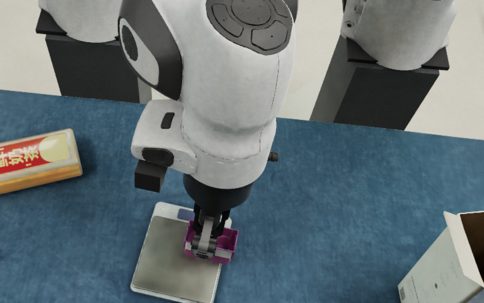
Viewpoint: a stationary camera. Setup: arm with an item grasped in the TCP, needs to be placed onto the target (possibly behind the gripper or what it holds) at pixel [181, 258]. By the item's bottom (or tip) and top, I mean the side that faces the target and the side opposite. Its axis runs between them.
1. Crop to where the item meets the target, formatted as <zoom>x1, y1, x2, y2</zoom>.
<zoom>80, 13, 370, 303</zoom>
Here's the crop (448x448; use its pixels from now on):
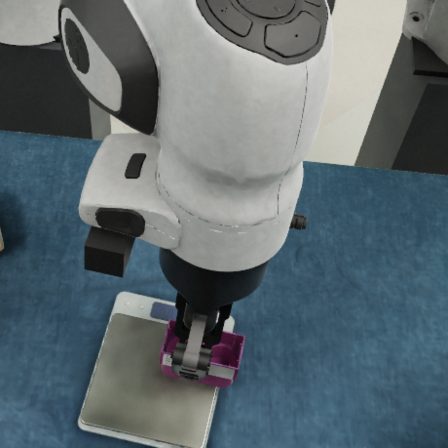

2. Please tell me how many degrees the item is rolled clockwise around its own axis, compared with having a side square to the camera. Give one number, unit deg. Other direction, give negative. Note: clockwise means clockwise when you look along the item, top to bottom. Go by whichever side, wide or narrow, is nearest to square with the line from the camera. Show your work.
Across its bottom, its midline runs from (163, 359) to (233, 375)
Square to the camera, that would run from (162, 359) to (234, 374)
So it's rolled about 1° clockwise
Answer: 1

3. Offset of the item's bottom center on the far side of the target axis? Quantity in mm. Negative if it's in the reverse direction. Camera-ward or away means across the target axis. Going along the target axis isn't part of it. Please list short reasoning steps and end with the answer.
Bottom at (198, 367), target at (156, 378)
Gap along the axis ≈ 5.6 mm
Pushed straight on, it lands at (198, 369)
Its miss has a component of 11.7 px away from the camera
Scale that way ≈ 1.17 px/mm
Offset = 11.7 / 1.17 = 10.0 mm
Answer: 10.0

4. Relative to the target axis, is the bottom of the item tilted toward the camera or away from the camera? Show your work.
If it were straight, the item would be seen about 21° from end-on
It's seen about 29° from end-on
Its top leans 29 - 21 = 8° away from the camera, so its bottom points toward the camera
Answer: Toward

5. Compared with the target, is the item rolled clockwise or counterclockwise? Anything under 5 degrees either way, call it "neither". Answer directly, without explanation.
neither

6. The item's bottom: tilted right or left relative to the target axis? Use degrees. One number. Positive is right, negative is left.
-3
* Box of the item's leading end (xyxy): [159, 344, 236, 390]
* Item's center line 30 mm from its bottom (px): (202, 348)
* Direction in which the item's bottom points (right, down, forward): [-0.15, 0.62, 0.77]
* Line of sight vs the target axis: 20 degrees
